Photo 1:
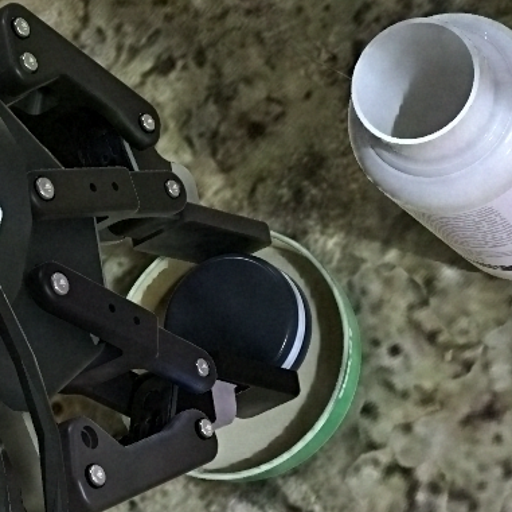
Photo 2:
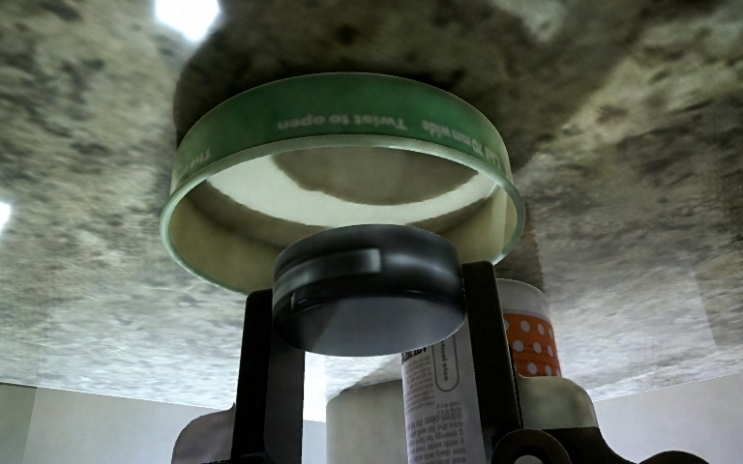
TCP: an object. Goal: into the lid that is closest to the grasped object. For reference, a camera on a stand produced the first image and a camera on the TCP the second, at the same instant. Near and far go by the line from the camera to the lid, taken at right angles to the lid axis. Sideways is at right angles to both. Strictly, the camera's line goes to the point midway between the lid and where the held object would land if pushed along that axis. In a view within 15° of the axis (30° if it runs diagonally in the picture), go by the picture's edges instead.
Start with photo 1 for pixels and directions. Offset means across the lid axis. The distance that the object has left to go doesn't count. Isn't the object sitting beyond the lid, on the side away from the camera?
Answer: No
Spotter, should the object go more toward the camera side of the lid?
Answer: No
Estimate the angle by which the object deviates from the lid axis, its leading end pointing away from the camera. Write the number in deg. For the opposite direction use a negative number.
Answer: -1.5
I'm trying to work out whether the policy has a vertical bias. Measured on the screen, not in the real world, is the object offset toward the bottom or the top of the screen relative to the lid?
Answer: Top
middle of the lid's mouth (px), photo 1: (225, 351)
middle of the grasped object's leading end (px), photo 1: (246, 332)
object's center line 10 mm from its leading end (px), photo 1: (232, 324)
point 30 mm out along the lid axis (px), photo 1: (182, 328)
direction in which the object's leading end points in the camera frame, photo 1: [0.51, 0.23, 0.83]
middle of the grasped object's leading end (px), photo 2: (366, 267)
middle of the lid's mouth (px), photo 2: (345, 244)
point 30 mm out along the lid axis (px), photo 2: (350, 390)
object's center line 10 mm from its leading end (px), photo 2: (369, 311)
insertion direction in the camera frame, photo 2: [-0.05, -0.89, 0.45]
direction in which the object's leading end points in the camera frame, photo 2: [-0.06, -0.88, 0.47]
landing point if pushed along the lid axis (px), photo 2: (366, 258)
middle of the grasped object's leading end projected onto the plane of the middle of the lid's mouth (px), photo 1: (249, 334)
